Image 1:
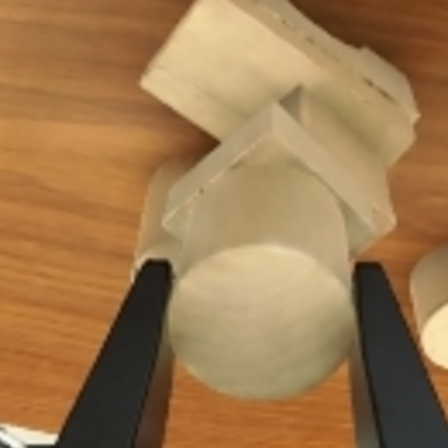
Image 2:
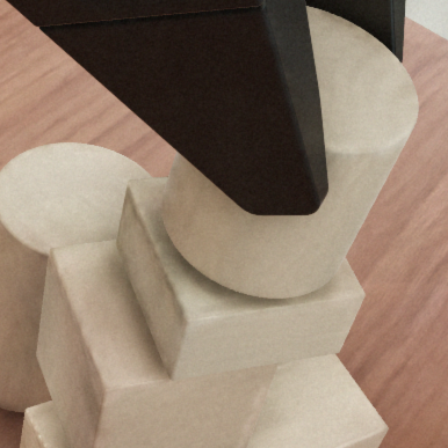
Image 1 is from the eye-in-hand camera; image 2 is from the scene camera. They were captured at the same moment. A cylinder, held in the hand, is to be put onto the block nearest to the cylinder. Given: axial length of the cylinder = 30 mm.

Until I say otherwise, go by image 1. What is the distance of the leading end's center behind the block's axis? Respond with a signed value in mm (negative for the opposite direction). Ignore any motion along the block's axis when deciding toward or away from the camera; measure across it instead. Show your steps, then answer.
Image 1: leading end at (266, 234), block at (268, 230)
Image 2: leading end at (254, 225), block at (246, 236)
Let g be the gap along the axis, d the offset away from image 1's camera, and s the offset to the right in image 1
s ≈ -0.4 mm
In image 1 it looks 0.8 mm out along the axis: 0.53 g + 0.85 d = 0.8
In image 2 it looks 1.9 mm out along the axis: 0.72 g + 0.15 d - 0.67 s = 1.9
Solving: g = 2.4 mm, d = -0.5 mm
Answer: -0.5

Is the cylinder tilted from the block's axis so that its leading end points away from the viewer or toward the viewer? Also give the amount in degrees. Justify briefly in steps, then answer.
If it were straight, the cylinder would be seen about 32° from end-on
It's seen about 28° from end-on
Its back end leans 32 - 28 = 4° toward the viewer, so its leading end points away from the viewer
Answer: Away, 4 deg
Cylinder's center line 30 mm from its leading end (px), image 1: (262, 327)
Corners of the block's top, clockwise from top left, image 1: (158, 224), (271, 129), (378, 234), (265, 317)
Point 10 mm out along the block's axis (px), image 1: (267, 260)
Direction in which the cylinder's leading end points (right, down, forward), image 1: [0.05, -0.36, 0.93]
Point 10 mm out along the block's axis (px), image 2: (261, 189)
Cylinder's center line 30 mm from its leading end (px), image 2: (319, 75)
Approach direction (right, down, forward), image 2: [-0.27, 0.62, 0.73]
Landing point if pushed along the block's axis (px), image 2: (250, 236)
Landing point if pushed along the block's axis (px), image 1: (266, 227)

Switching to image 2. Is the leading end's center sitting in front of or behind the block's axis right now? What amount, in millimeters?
Behind, 0.3 mm
